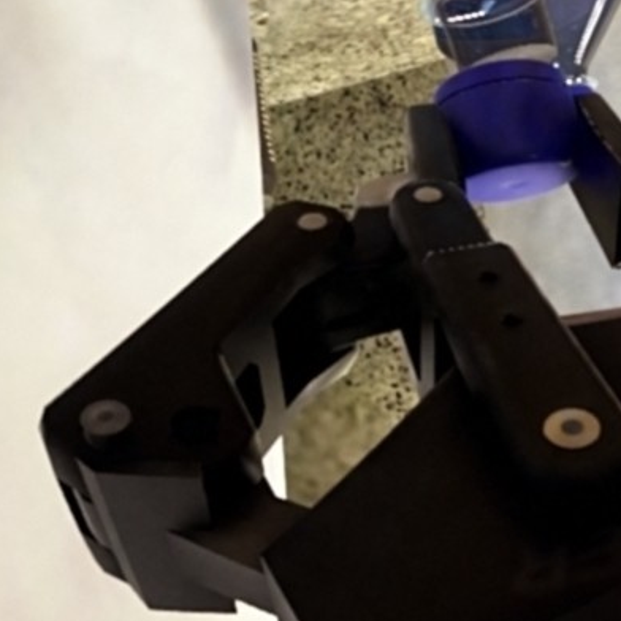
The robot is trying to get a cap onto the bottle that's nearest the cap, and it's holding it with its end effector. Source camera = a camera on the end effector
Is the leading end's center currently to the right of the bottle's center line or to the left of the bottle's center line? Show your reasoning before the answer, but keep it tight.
Leading end at (499, 88), bottle at (509, 66)
Gap along the axis ≈ 6.0 mm
Pushed straight on, it lands at (492, 62)
Its miss has a component of 15.6 px to the left
Scale that way ≈ 4.52 px/mm
Offset = 15.6 / 4.52 = 3.5 mm
So: left

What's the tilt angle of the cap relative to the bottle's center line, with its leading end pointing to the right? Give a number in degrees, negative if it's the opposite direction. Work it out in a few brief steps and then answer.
Leading end at (499, 88)
20 mm back along its center line: (512, 176)
If it were straight, that would be at (523, 176)
The difference has a component of 10.5 px to the left
At about 4.87 px/mm, that's 10.5 / 4.87 = 2.2 mm
Its back end leans asin(2.2 / 20) = 6° that way, so its leading end points to the right
So: 6

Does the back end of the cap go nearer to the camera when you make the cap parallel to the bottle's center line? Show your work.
If it were straight, the cap would be seen about 73° from end-on
It's seen about 67° from end-on
Its back end leans 73 - 67 = 6° nearer to the camera, so its leading end points further from the camera
So: no

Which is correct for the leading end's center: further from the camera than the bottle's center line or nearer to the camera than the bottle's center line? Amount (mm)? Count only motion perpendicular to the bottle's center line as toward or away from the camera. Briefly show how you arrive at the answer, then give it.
Leading end at (499, 88), bottle at (509, 66)
Gap along the axis ≈ 6.0 mm
Pushed straight on, it lands at (492, 62)
Its miss has a component of 8.7 px nearer to the camera
Scale that way ≈ 1.4 px/mm
Offset = 8.7 / 1.4 = 6.2 mm
So: nearer, 6.2 mm

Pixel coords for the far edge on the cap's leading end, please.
(505, 112)
